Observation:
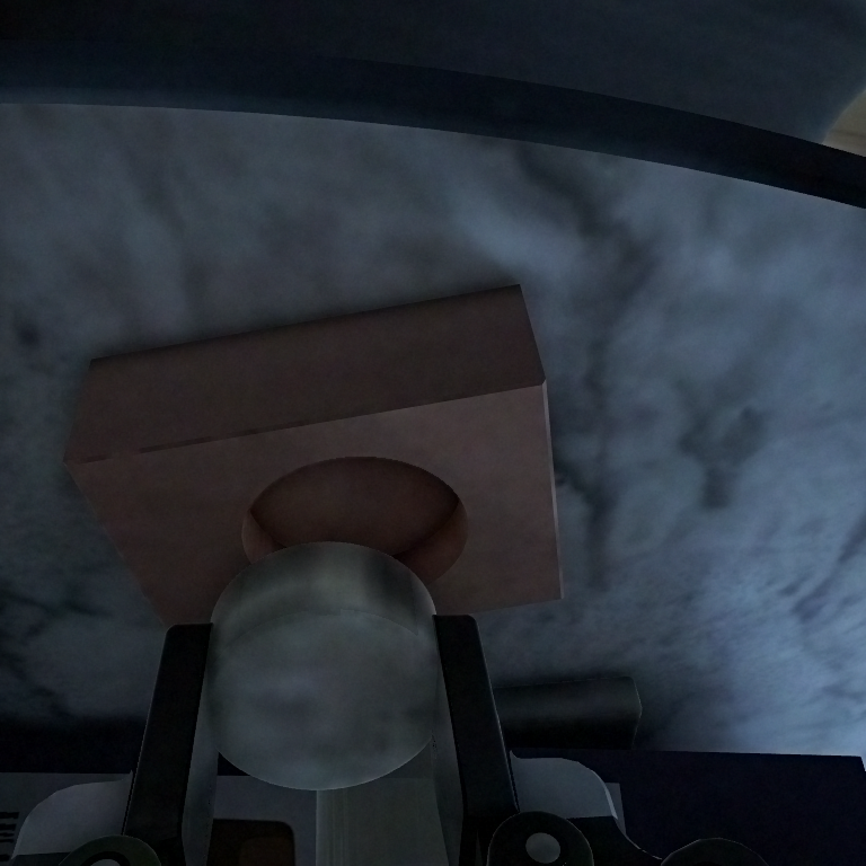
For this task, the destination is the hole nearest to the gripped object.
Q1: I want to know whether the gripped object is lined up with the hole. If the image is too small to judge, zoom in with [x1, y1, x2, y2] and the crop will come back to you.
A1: [80, 320, 610, 850]
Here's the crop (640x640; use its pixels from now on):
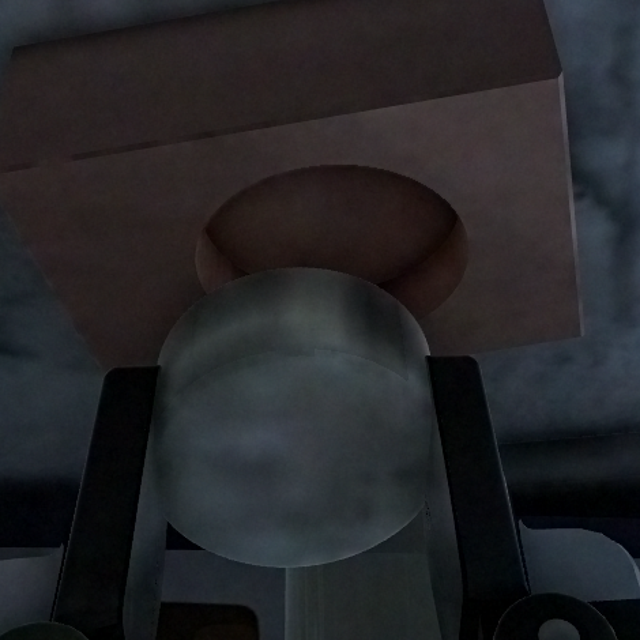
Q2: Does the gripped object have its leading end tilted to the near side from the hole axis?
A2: No
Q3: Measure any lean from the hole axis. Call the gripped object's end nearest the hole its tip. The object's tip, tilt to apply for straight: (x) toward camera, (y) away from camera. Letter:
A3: x
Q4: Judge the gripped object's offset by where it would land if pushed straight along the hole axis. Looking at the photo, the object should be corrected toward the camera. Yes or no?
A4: Yes
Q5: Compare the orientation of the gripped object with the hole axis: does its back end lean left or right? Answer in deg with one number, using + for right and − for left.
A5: 1
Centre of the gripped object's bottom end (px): (295, 377)
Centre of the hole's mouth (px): (333, 261)
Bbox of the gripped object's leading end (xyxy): [156, 266, 430, 476]
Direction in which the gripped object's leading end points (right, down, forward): [-0.12, -0.49, 0.87]
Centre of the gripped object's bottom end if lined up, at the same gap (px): (336, 334)
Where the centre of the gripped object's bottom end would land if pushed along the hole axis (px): (295, 305)
